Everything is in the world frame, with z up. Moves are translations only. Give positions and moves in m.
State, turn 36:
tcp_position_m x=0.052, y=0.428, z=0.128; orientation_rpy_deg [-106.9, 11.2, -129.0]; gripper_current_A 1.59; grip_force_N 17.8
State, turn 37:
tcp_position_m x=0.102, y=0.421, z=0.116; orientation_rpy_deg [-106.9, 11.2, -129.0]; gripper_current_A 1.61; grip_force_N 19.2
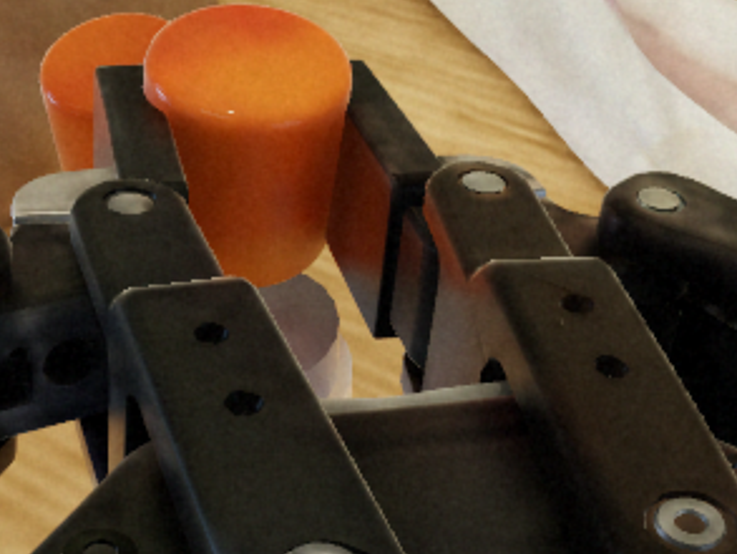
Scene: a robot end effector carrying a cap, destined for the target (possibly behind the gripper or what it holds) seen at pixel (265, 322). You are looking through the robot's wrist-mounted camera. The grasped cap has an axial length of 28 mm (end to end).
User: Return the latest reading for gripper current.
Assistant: 1.61 A

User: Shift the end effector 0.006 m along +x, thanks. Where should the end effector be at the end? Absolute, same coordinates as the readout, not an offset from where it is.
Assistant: x=0.108, y=0.421, z=0.116
